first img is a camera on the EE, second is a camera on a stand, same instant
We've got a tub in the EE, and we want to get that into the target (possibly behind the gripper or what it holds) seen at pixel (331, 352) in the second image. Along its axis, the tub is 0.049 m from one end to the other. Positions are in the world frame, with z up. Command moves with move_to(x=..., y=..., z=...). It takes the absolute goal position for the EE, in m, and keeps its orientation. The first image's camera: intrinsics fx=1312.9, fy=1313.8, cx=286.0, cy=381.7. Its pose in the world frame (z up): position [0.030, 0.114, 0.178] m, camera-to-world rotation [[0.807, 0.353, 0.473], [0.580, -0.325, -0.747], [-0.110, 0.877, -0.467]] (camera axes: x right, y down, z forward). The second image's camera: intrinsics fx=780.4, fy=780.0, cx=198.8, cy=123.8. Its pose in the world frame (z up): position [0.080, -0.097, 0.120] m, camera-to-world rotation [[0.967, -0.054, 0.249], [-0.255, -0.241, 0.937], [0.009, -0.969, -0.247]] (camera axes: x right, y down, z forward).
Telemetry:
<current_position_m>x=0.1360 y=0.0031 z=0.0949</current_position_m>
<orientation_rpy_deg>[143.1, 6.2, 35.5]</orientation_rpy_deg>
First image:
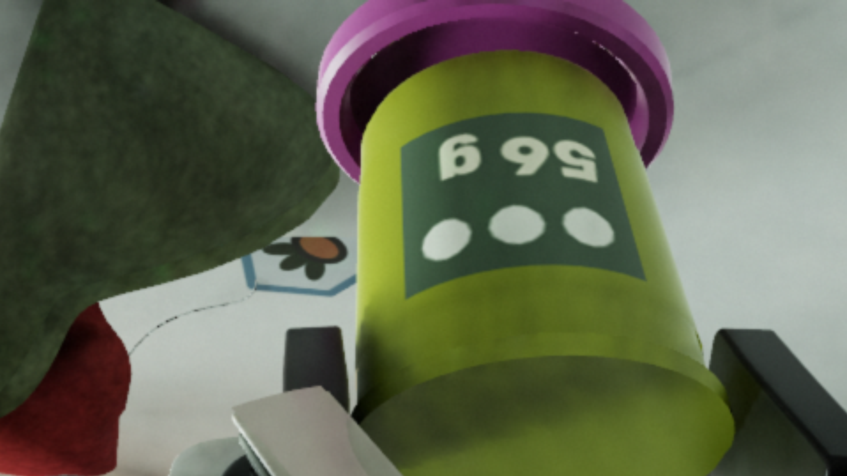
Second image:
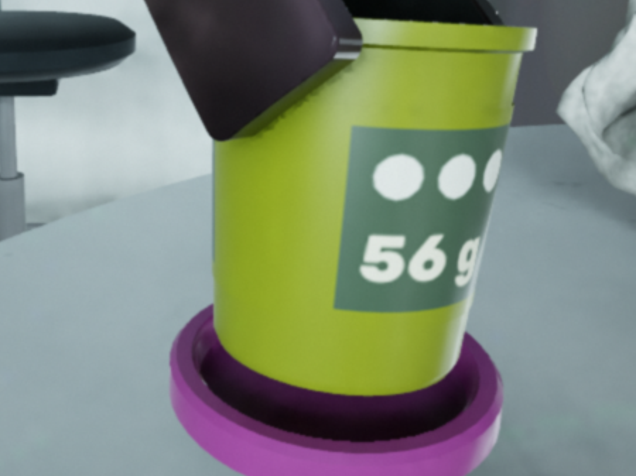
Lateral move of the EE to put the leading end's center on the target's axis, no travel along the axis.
move_to(x=0.1358, y=0.0030, z=0.0949)

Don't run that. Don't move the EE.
move_to(x=0.1360, y=0.0031, z=0.0949)
